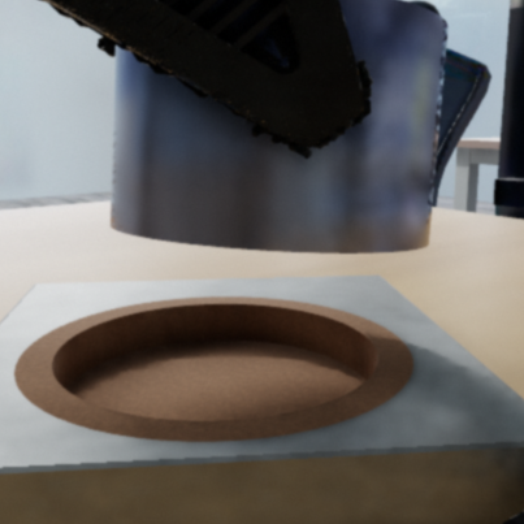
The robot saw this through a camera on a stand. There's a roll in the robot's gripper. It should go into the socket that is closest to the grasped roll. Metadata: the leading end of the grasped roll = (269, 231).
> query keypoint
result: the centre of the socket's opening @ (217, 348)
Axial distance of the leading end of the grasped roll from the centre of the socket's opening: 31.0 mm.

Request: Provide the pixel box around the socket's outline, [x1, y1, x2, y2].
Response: [53, 304, 377, 420]

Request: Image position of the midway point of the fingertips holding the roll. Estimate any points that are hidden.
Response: (326, 143)

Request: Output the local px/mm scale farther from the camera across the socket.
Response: 1.3

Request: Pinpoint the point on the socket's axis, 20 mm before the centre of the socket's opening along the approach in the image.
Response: (216, 276)

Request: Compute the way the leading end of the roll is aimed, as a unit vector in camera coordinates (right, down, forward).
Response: [-0.06, 0.99, 0.12]

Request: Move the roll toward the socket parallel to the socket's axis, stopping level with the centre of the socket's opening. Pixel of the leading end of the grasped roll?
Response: (268, 340)

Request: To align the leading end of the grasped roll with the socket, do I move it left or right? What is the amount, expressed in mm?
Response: Left, 14.1 mm

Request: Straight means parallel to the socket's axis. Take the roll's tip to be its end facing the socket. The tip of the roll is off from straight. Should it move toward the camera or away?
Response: away

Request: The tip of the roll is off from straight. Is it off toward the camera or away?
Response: toward

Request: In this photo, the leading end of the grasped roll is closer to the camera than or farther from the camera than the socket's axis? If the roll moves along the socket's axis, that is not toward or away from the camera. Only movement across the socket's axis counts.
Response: Farther

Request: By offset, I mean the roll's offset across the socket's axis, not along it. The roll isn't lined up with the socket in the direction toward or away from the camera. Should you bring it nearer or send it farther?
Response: Nearer

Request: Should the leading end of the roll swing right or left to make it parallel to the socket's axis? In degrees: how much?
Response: Right, 3.4°

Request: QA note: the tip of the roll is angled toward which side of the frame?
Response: Left

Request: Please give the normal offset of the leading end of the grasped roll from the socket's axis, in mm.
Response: 15.3 mm
